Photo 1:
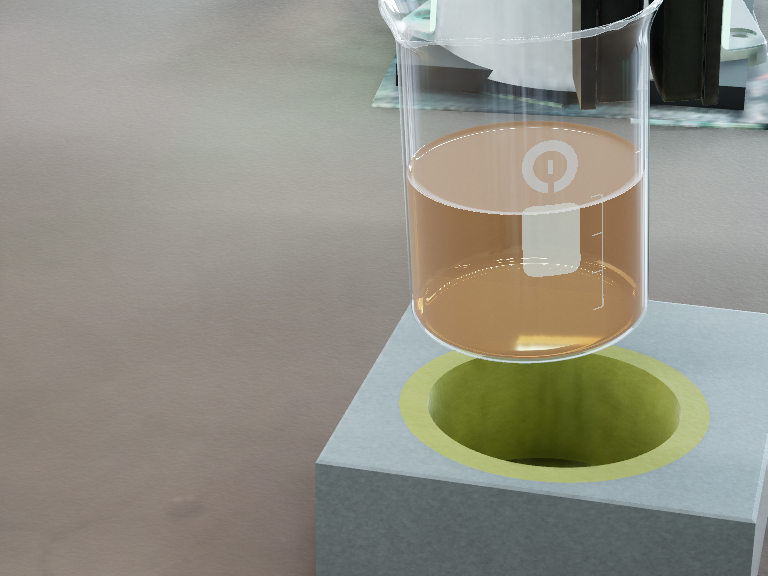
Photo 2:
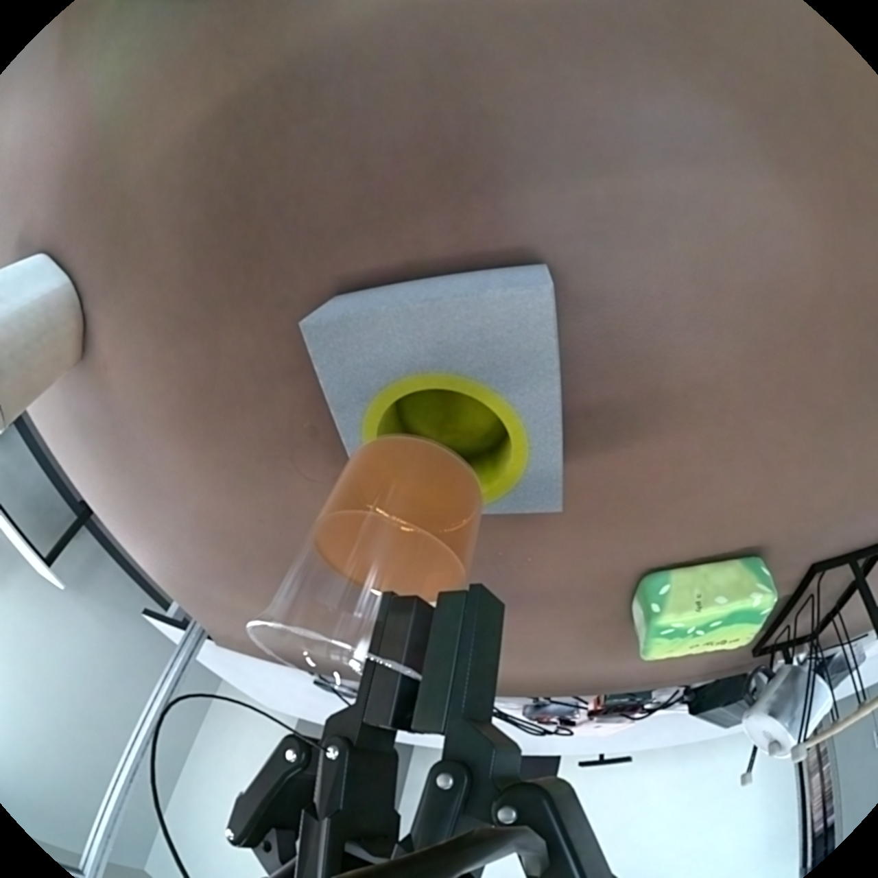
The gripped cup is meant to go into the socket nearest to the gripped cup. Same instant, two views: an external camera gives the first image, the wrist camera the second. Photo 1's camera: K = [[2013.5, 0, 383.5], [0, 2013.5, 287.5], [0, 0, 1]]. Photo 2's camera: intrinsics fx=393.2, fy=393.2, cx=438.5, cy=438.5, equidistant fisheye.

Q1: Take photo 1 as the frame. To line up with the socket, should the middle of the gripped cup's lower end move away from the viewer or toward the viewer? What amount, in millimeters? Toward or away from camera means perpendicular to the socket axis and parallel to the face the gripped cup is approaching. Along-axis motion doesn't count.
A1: 2.3 mm toward

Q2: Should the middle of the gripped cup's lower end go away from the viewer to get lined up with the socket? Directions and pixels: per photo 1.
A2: No

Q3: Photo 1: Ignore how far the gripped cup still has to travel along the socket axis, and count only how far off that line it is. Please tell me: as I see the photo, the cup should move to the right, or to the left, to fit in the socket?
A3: To the right

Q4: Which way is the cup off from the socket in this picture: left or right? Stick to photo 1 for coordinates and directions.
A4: left

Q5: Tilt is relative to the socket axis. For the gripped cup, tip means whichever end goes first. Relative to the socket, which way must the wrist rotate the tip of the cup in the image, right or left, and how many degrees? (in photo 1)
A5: Left, 3 degrees

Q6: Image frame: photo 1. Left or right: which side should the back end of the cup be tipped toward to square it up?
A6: Right

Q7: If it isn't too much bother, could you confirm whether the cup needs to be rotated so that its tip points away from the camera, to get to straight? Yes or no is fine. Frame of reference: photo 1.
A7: No
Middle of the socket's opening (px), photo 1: (554, 404)
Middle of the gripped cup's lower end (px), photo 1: (529, 312)
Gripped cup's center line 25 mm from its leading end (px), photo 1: (527, 235)
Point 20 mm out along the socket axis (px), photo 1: (556, 344)
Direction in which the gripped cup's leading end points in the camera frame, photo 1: [0.06, 0.89, 0.45]
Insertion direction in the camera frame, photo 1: [-0.01, 0.91, 0.42]
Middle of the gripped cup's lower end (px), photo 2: (415, 484)
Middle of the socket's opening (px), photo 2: (442, 449)
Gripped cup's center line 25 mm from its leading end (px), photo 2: (400, 523)
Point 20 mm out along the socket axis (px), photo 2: (435, 473)
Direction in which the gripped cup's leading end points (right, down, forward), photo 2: [0.22, -0.63, 0.74]
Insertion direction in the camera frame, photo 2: [0.18, -0.59, 0.79]
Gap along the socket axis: 28.9 mm
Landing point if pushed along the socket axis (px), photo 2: (427, 449)
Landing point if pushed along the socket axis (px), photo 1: (526, 399)
